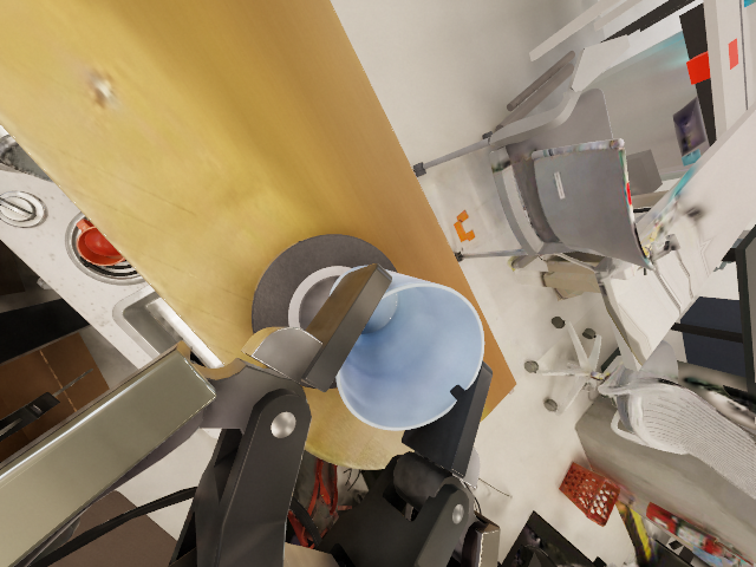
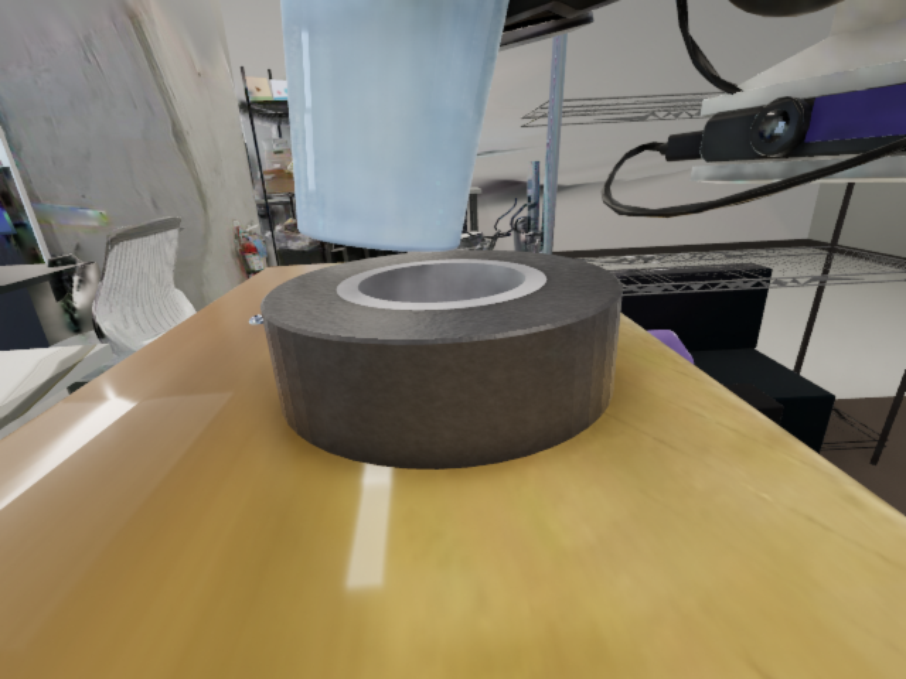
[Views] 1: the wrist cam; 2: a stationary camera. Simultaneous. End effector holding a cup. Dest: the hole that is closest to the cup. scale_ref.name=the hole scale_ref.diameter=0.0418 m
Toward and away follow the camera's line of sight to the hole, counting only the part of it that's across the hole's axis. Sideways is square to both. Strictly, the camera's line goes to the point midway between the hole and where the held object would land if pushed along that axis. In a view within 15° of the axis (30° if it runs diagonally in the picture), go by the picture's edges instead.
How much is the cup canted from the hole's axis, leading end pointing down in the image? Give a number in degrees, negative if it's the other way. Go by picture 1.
-9

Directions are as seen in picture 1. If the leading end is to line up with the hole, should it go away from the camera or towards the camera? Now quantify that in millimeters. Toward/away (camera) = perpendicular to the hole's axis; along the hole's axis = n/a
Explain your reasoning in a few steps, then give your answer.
Picture 1: leading end at [364, 300], hole at [337, 313]
Picture 2: leading end at [381, 239], hole at [441, 279]
Let g be the gap along the axis, d the offset away from picture 1's camera, and s the offset downward in picture 1
s ≈ -13.0 mm
In picture 1 it looks 7.3 mm out along the axis: 0.33 g + 0.94 d + 0.12 s = 7.3
In picture 2 it looks 10.4 mm out along the axis: 0.97 g + 0.2 d + 0.1 s = 10.4
Solving: g = 10.9 mm, d = 5.6 mm
=> 5.6 mm towards

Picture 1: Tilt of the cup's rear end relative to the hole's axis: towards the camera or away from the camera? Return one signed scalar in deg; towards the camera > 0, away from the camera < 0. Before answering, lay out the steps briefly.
Leading end at [364, 300]
50 mm back along its center line: [398, 339]
If it were straight, that would be at [413, 322]
The difference has a component of 4.4 px towards the camera
At about 2.36 px/mm, that's 4.4 / 2.36 = 1.9 mm
Its rear end leans asin(1.9 / 50) = 2° that way, so its leading end points away from the camera
=> +2

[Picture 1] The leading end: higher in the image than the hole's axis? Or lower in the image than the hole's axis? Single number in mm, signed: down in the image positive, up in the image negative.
-13.0
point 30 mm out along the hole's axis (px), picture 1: [355, 326]
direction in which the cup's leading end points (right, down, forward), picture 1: [-0.29, -0.22, 0.93]
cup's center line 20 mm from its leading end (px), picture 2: [386, 150]
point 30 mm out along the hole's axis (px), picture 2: [434, 151]
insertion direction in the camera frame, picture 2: [0.05, 0.93, 0.36]
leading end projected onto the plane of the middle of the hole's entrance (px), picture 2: [385, 283]
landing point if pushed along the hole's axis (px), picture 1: [357, 297]
